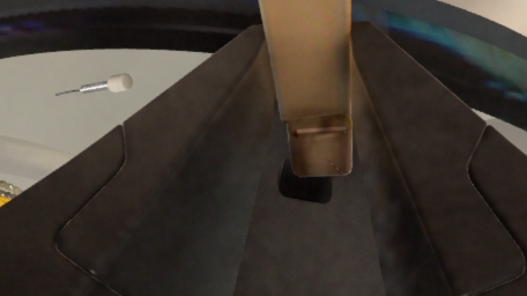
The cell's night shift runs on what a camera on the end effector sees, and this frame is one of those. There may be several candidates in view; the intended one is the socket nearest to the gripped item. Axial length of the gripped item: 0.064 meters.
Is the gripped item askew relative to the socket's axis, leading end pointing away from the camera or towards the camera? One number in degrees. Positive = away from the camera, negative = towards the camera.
-1

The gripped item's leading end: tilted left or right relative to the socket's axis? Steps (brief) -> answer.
Leading end at (321, 160)
30 mm back along its center line: (313, 75)
If it were straight, that would be at (345, 84)
The difference has a component of 33.0 px left
At about 5.0 px/mm, that's 33.0 / 5.0 = 6.6 mm
Its tail end leans asin(6.6 / 30) = 13° that way, so its leading end points right
Final answer: Right

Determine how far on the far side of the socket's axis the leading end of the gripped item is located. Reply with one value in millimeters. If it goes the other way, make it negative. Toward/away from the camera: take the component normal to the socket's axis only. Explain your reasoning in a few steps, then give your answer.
Leading end at (321, 160), socket at (304, 179)
Gap along the axis ≈ 30.7 mm
Pushed straight in, it lands at (305, 210)
Its miss has a component of 29.0 px towards the camera
Scale that way ≈ 2.95 px/mm
Offset = 29.0 / 2.95 = 9.8 mm
Final answer: -9.8

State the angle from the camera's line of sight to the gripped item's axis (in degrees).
34 degrees

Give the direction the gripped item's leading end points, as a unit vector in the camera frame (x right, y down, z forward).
[0.12, 0.76, 0.63]

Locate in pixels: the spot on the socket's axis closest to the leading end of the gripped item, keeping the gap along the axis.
(319, 126)
